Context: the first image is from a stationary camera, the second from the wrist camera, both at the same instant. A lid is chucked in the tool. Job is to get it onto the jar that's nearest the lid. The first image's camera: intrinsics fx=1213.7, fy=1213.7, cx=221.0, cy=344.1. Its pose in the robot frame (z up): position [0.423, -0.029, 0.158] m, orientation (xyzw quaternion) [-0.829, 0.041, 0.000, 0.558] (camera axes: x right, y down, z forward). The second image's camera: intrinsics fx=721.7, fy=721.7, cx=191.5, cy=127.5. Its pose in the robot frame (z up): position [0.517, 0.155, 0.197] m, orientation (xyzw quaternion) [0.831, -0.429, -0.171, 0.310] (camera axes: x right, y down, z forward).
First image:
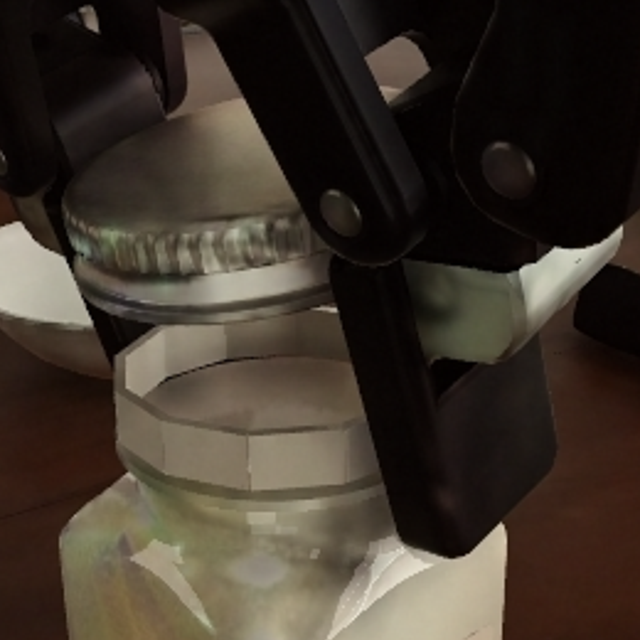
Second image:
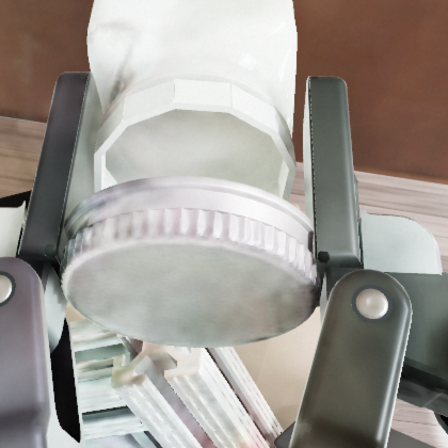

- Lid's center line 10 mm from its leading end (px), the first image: (251, 149)
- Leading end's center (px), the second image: (191, 245)
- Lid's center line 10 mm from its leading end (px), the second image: (188, 300)
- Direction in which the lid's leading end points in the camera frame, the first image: [0.21, 0.86, 0.46]
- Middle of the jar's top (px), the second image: (193, 181)
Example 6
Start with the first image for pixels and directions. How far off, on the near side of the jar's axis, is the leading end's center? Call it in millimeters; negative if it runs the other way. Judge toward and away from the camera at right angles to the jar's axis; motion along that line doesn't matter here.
0.0
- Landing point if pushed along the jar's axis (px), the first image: (273, 360)
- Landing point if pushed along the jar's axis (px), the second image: (193, 181)
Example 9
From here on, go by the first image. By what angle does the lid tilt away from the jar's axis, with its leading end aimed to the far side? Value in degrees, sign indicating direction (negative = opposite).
5.8
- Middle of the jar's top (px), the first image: (275, 360)
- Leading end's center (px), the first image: (269, 233)
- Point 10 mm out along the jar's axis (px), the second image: (192, 221)
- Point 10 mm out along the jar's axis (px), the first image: (272, 279)
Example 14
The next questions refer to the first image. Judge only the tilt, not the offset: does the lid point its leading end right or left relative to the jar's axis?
Right
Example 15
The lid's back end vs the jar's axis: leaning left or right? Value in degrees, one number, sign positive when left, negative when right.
9.4
